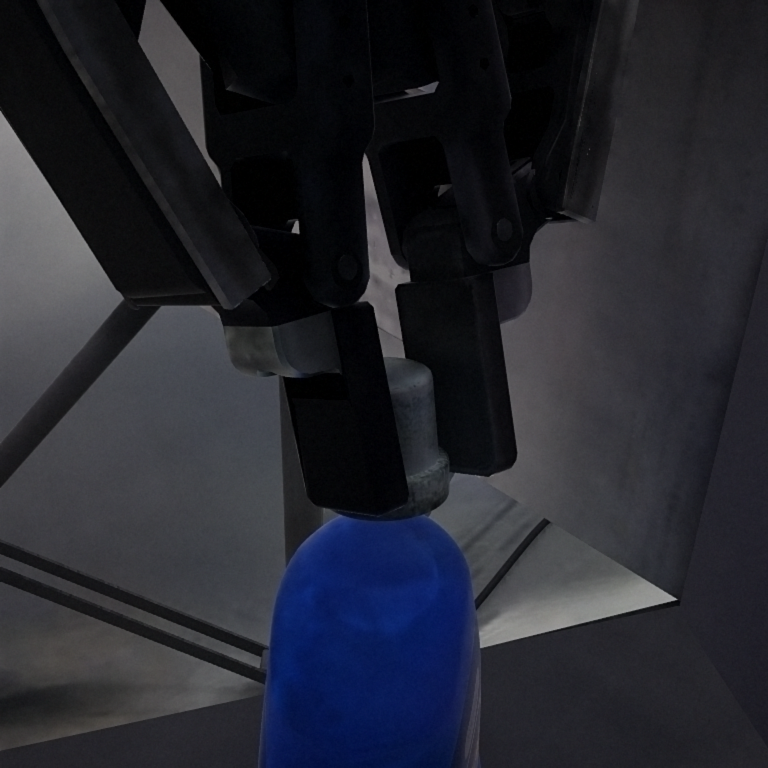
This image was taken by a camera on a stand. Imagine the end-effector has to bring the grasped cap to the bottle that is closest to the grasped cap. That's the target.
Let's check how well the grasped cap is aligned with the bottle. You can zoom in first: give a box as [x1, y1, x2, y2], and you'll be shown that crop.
[260, 400, 490, 630]
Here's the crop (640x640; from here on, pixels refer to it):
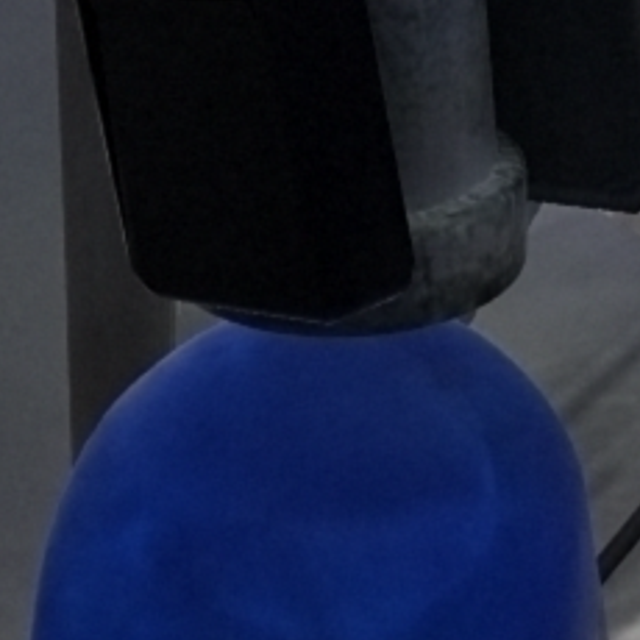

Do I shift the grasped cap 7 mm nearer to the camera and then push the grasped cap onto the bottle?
Not yet. Swing the grasped cap's rear end 3 degrees to the right and 18 degrees nearer to the camera, pivoting on its leading end. Then make that move, and guide it straight on.
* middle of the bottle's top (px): (325, 405)
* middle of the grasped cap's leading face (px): (345, 258)
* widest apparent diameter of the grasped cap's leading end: 363 px
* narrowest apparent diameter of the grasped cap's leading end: 157 px
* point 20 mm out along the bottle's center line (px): (331, 193)
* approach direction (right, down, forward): [-0.02, 0.78, 0.63]
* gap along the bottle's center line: 8 mm
